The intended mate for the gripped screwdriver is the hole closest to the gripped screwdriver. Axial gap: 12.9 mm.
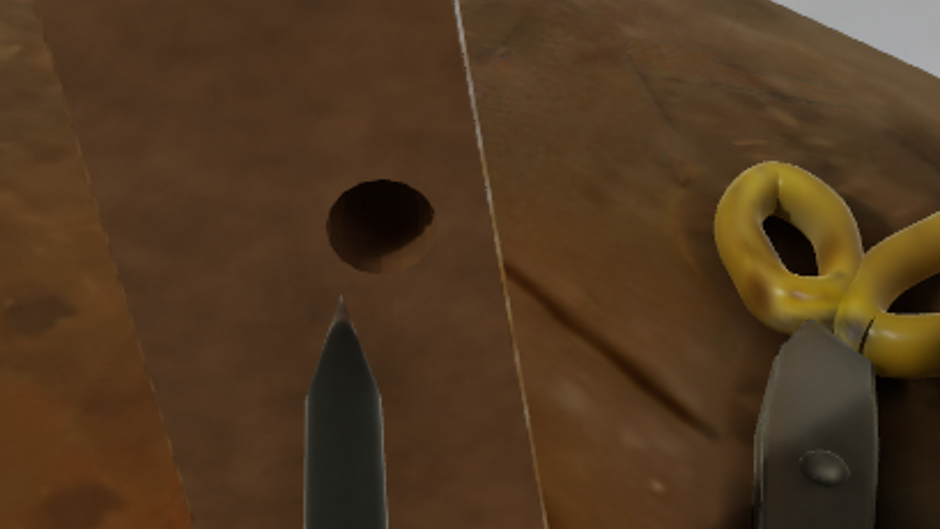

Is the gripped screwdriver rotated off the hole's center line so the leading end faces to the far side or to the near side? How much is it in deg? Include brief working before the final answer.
If it were straight, the gripped screwdriver would be seen about 35° from end-on
It's seen about 43° from end-on
Its back end leans 43 - 35 = 8° to the far side, so its leading end points to the near side
So: 8 deg to the near side

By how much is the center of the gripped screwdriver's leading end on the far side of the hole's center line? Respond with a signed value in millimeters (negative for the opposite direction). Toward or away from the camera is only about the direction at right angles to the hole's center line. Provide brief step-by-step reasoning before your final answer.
Leading end at (340, 294), hole at (381, 227)
Gap along the axis ≈ 12.9 mm
Pushed straight in, it lands at (343, 214)
Its miss has a component of 12.8 px to the near side
Scale that way ≈ 9.05 px/mm
Offset = 12.8 / 9.05 = 1.4 mm
So: -1.4

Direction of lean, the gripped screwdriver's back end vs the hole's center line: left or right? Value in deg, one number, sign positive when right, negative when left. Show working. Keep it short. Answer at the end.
Leading end at (340, 294)
20 mm back along its center line: (346, 483)
If it were straight, that would be at (335, 454)
The difference has a component of 11.3 px right
At about 13.61 px/mm, that's 11.3 / 13.61 = 0.8 mm
Its back end leans asin(0.8 / 20) = 2° that way, so its leading end points left
So: 2

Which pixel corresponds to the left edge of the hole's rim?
(325, 227)

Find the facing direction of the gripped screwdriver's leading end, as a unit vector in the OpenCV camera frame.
[-0.06, -0.54, 0.84]

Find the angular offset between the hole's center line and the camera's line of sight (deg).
32

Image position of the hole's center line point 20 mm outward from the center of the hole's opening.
(383, 359)
